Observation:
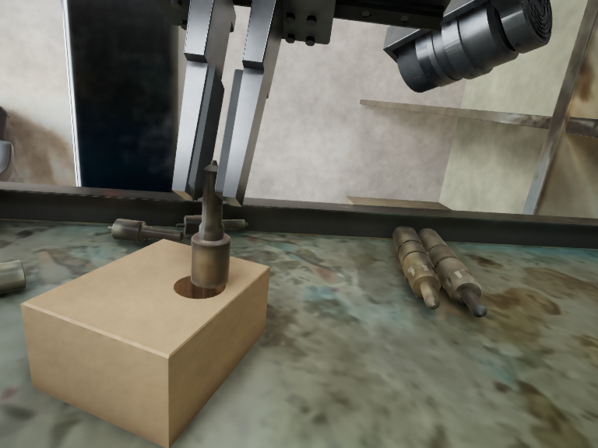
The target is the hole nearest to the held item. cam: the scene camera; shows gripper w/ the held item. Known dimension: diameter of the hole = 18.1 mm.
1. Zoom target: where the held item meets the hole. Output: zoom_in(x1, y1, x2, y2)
zoom_in(90, 130, 300, 340)
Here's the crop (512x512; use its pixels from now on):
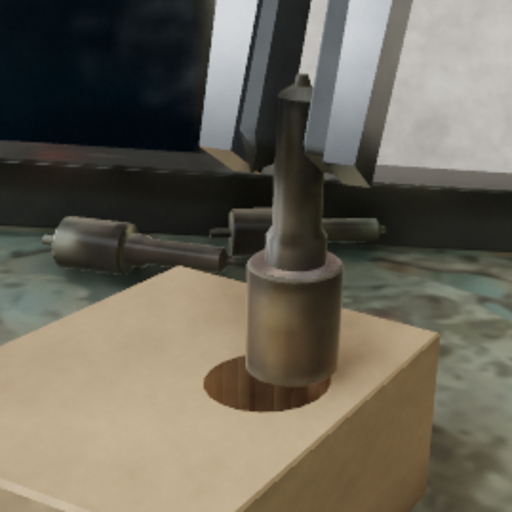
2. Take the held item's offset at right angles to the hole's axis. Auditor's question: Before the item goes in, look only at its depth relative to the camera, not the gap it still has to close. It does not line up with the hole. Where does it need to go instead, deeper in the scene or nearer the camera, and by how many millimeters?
Nearer the camera, 4 mm
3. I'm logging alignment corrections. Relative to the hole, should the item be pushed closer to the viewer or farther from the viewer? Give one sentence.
It should be pushed closer to the viewer.
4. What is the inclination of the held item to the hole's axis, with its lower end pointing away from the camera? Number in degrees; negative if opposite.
1
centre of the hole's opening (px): (268, 380)
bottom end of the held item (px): (292, 365)
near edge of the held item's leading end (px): (292, 388)
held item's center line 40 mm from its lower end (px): (301, 109)
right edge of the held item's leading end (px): (338, 365)
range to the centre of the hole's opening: 14.4 cm
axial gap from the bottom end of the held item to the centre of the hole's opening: 0 mm
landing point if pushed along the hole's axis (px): (292, 367)
